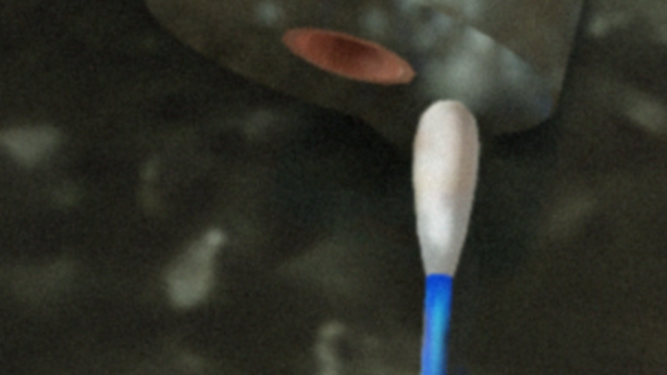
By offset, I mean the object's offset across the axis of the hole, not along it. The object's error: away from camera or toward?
Away from the camera.
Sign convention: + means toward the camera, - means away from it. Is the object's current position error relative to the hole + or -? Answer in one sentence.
The error is -.
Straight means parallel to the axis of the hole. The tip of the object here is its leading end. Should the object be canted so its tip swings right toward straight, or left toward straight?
Right
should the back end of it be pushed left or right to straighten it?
left
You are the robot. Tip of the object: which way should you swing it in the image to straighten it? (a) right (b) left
a
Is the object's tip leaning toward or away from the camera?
It's leaning away from the camera.
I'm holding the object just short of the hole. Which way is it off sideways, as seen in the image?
Right.
